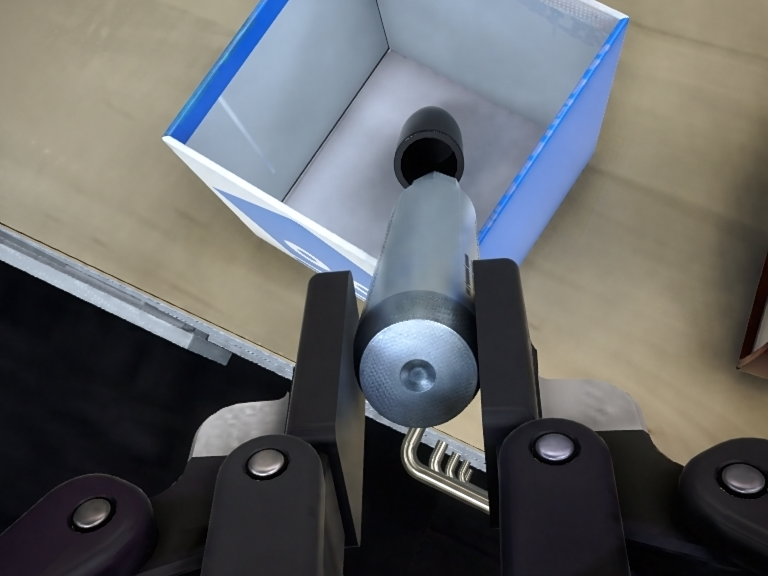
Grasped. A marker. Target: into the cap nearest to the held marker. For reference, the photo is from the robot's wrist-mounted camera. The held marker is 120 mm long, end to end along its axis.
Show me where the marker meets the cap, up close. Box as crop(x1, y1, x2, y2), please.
crop(280, 80, 540, 340)
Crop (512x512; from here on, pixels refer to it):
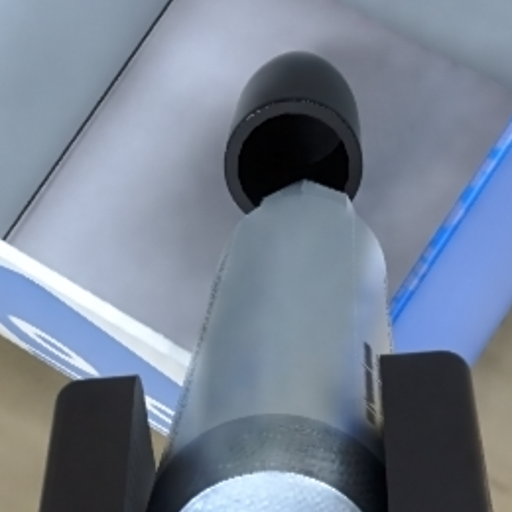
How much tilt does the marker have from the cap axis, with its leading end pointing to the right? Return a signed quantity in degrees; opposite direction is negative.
+1
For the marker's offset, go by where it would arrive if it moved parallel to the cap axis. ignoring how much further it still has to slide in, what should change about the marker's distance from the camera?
make it farther
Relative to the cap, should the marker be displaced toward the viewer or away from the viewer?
Away from the viewer
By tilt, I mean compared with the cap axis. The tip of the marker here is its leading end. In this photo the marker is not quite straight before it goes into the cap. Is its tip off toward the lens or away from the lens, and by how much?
Away from the lens, 6°
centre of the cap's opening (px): (293, 167)
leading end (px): (306, 237)
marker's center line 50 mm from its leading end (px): (295, 337)
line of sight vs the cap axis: 17 degrees
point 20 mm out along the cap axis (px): (290, 207)
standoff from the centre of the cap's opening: 35 mm
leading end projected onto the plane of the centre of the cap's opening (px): (310, 164)
